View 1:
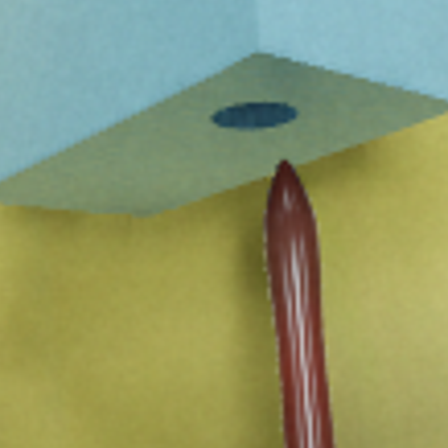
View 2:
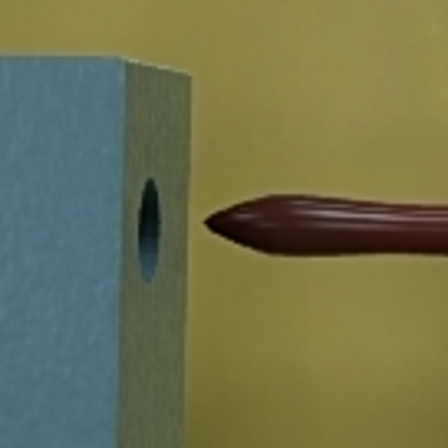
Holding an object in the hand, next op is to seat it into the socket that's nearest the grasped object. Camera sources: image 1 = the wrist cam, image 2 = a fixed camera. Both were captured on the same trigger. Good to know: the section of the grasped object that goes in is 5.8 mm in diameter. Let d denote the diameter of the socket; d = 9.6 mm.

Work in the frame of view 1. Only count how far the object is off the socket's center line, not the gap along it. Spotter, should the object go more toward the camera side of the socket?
Yes

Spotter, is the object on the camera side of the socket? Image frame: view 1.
No

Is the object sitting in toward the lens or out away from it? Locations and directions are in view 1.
out

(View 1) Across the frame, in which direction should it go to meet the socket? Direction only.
left
